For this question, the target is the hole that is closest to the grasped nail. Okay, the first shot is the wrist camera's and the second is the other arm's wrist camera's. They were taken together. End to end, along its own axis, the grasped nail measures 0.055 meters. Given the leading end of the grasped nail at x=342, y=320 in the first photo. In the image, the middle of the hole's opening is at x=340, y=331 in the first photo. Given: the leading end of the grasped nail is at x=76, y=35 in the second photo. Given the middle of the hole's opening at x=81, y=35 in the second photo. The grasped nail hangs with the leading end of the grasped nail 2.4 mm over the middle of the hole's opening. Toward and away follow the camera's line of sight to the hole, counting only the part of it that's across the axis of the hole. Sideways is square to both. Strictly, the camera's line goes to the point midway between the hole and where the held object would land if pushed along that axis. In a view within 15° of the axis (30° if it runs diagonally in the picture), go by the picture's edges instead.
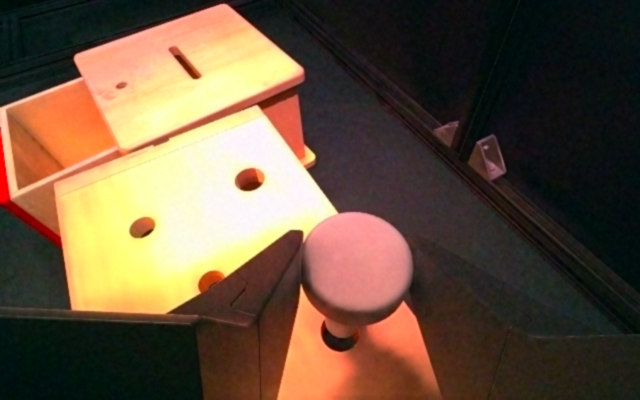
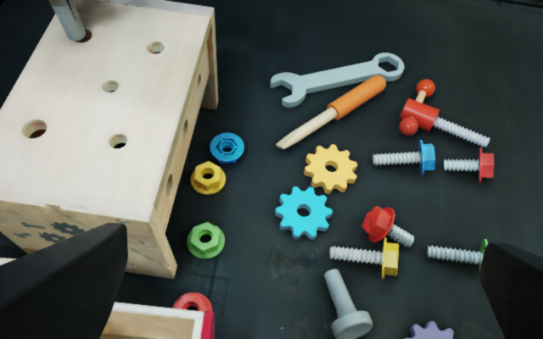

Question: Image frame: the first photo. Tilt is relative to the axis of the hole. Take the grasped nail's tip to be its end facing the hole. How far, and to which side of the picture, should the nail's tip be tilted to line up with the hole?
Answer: 4° to the right
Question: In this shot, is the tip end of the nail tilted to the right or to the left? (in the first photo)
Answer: It's tilted to the left.
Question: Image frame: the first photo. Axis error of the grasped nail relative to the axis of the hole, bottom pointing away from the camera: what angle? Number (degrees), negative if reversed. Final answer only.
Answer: 0
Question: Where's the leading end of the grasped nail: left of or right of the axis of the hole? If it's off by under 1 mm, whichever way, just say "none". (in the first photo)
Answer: none
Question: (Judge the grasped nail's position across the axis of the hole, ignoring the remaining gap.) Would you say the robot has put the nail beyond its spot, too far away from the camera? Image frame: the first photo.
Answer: Yes
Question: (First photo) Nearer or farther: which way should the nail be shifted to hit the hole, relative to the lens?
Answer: Nearer
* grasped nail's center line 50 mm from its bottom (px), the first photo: x=355, y=264
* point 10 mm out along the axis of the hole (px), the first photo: x=340, y=323
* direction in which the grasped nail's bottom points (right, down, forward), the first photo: [-0.03, 0.60, 0.80]
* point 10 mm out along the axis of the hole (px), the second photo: x=78, y=26
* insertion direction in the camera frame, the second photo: [-0.07, 0.52, 0.85]
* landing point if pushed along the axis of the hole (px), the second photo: x=77, y=37
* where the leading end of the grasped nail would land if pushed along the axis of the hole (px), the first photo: x=342, y=322
